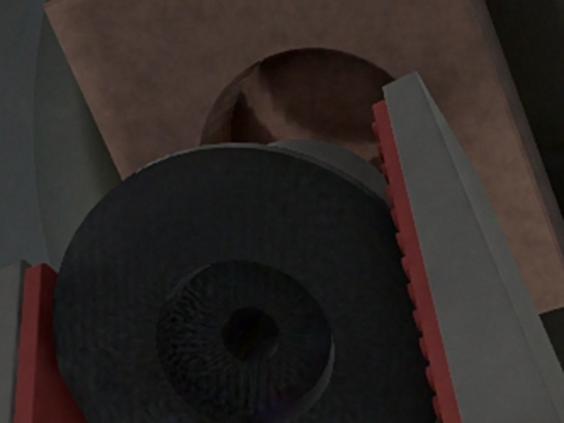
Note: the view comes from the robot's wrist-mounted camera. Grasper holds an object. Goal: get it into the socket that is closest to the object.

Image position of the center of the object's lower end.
[303, 245]
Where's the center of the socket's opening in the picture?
[314, 170]
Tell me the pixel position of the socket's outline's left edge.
[198, 164]
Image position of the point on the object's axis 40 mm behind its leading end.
[251, 333]
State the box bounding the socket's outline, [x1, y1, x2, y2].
[198, 47, 436, 284]
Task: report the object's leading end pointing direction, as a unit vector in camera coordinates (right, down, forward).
[0.21, -0.33, 0.92]
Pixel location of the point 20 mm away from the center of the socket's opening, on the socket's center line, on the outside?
[293, 200]
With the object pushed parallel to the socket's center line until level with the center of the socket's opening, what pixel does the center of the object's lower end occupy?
[316, 223]
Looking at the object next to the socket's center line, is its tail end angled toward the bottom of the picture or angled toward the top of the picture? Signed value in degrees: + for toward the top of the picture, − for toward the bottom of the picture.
0
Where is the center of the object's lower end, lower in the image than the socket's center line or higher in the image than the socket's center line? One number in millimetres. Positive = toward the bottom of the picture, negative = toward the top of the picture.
+9.7
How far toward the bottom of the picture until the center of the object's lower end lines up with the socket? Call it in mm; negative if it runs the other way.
-9.7
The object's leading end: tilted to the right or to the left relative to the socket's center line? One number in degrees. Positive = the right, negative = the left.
0
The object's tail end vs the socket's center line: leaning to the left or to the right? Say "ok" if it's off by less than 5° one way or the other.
ok
